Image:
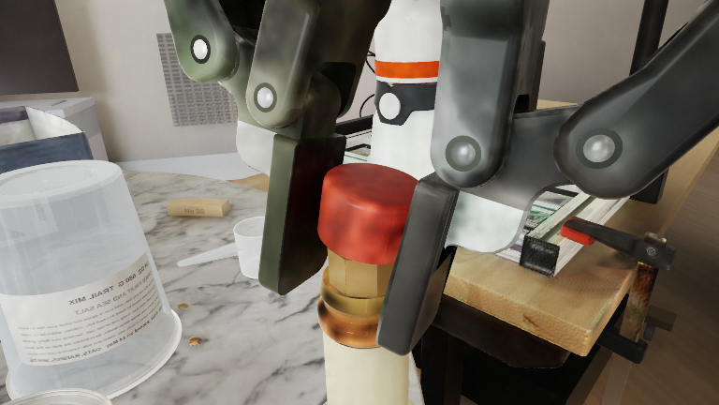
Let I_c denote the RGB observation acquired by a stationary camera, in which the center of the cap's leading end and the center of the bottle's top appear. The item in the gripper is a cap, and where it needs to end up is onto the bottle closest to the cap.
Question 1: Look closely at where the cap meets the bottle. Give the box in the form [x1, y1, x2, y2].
[280, 160, 470, 350]
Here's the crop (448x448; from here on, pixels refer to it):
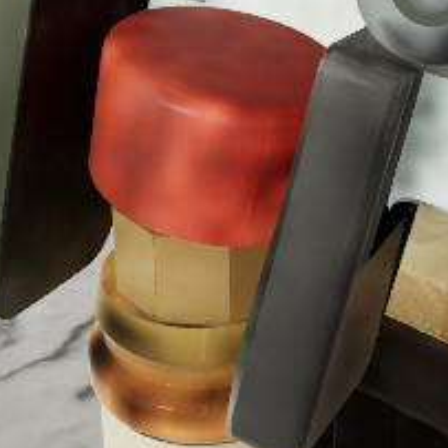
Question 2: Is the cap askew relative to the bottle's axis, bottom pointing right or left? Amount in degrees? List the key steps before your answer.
Bottom at [207, 175]
10 mm back along its center line: [225, 88]
If it were straight, that would be at [205, 84]
The difference has a component of 19.7 px right
At about 10.26 px/mm, that's 19.7 / 10.26 = 1.9 mm
Its tail end leans asin(1.9 / 10) = 11° that way, so its bottom points left
So: left, 11°
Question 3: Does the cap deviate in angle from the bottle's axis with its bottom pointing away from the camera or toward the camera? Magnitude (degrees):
away, 4°
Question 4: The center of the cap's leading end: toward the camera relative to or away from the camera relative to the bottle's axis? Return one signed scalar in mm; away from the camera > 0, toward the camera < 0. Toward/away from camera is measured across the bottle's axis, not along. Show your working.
Bottom at [207, 175], bottle at [202, 194]
Gap along the axis ≈ 4.7 mm
Pushed straight on, it lands at [208, 217]
Its miss has a component of 22.9 px toward the camera
Scale that way ≈ 4.56 px/mm
Offset = 22.9 / 4.56 = 5.0 mm
So: -5.0
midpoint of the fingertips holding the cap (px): [156, 331]
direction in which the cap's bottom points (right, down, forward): [-0.17, 0.88, 0.44]
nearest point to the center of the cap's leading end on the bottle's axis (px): [201, 154]
